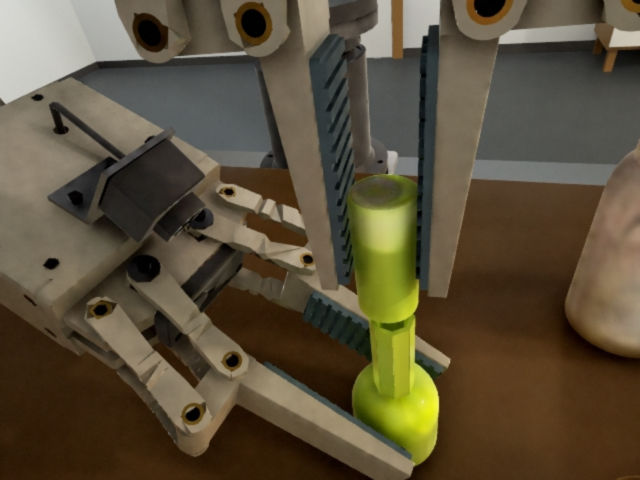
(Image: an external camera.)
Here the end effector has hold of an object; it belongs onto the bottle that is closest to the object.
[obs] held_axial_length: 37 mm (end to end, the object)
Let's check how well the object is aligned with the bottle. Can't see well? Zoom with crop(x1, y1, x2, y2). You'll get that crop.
crop(290, 160, 500, 370)
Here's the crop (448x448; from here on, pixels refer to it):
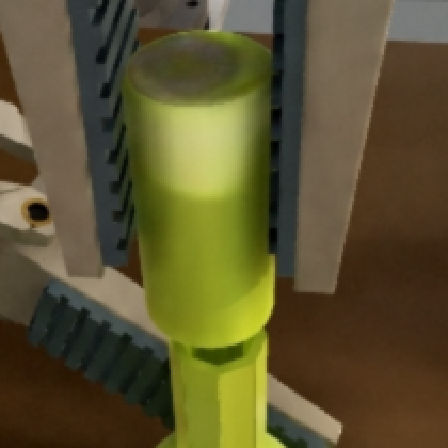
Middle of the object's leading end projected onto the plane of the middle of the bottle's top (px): [209, 317]
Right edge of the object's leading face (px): [273, 302]
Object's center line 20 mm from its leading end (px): [203, 186]
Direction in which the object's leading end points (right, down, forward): [0.13, 0.78, 0.61]
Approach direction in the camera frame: [0.12, 0.77, 0.62]
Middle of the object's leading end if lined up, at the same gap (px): [216, 319]
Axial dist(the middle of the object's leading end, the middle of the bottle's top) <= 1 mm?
No
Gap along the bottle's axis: 3 mm
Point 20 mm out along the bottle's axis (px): [213, 222]
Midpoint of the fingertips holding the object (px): [203, 207]
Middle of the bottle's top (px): [216, 334]
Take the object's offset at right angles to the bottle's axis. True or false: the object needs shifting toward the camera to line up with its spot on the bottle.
True
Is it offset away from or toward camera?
Away
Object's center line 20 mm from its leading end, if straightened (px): [204, 187]
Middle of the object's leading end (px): [208, 302]
